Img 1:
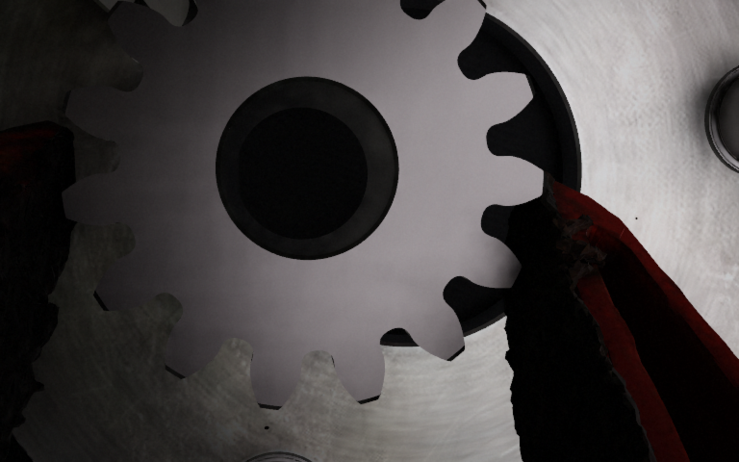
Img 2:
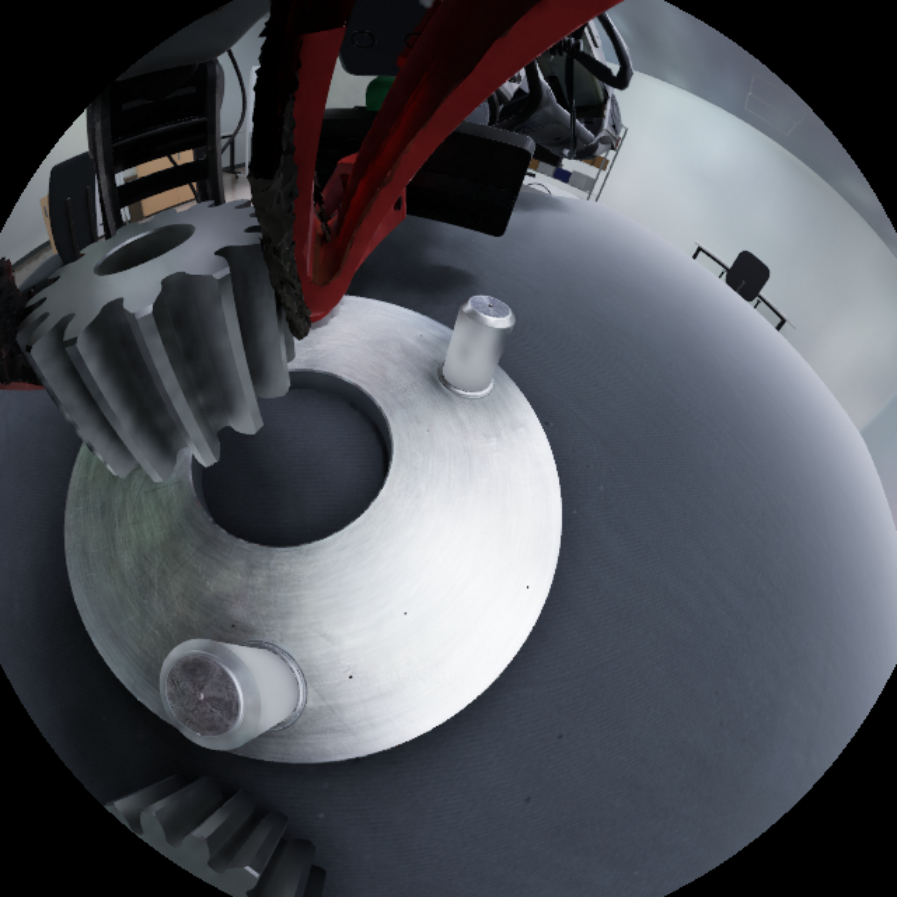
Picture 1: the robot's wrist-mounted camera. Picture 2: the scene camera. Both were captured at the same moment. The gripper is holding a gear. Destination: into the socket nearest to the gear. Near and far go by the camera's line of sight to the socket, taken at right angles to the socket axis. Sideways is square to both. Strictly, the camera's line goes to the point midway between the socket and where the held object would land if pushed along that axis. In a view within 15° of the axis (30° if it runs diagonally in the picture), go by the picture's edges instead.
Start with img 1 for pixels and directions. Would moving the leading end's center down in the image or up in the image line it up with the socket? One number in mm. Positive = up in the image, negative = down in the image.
1
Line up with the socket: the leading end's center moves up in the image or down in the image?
up
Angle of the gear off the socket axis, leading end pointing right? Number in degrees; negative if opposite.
-1
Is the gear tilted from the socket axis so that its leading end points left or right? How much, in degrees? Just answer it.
left, 1°
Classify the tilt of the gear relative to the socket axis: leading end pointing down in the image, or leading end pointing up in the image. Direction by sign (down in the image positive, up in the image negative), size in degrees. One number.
0
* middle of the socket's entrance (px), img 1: (409,171)
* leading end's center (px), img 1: (302,173)
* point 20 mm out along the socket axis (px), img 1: (430,169)
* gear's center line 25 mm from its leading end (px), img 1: (308,168)
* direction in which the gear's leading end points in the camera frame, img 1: [-0.10, -0.05, 0.99]
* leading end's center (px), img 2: (184,378)
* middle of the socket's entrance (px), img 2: (286,442)
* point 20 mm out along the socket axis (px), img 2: (271,381)
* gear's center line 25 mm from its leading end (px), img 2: (143,247)
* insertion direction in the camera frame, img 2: [-0.21, 0.57, 0.79]
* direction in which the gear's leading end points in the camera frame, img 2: [-0.22, 0.58, 0.79]
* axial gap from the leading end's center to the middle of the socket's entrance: 27 mm
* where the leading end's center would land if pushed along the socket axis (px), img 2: (225,461)
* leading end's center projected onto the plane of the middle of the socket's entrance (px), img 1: (301,176)
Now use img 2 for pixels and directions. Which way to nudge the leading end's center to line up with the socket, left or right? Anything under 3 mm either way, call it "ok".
right
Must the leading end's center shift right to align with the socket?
yes
